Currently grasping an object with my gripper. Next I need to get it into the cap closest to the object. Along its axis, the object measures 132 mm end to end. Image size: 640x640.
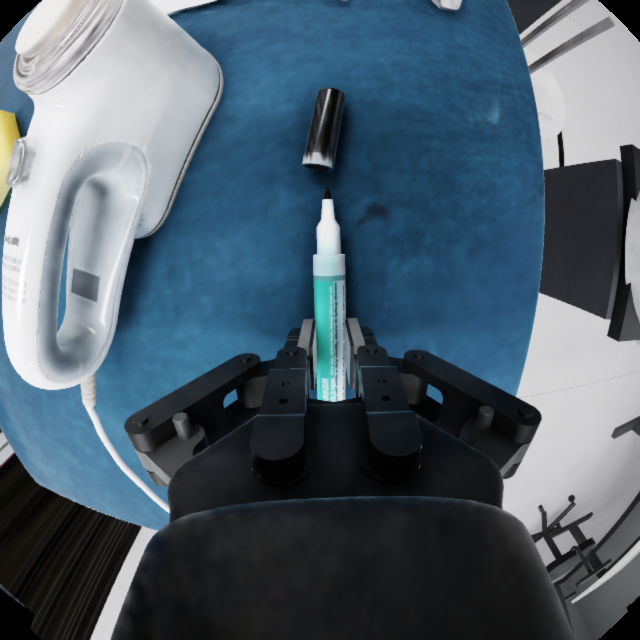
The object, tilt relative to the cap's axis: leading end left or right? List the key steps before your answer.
Leading end at [327, 188]
50 mm back along its center line: [329, 285]
If it were straight, that would be at [311, 283]
The difference has a component of 18.0 px right
At about 1.94 px/mm, that's 18.0 / 1.94 = 9.3 mm
Its back end leans asin(9.3 / 50) = 11° that way, so its leading end points left
Answer: left
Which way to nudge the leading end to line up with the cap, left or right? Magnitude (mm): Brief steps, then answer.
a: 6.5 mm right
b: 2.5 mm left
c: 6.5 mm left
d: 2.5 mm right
Leading end at [327, 188], cap at [317, 167]
Gap along the axis ≈ 10.1 mm
Pushed straight in, it lands at [330, 169]
Its miss has a component of 13.0 px right
Scale that way ≈ 1.99 px/mm
Offset = 13.0 / 1.99 = 6.5 mm
Answer: c
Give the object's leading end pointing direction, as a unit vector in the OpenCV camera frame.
[-0.03, -0.97, -0.25]
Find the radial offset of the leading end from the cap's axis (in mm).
6.5 mm
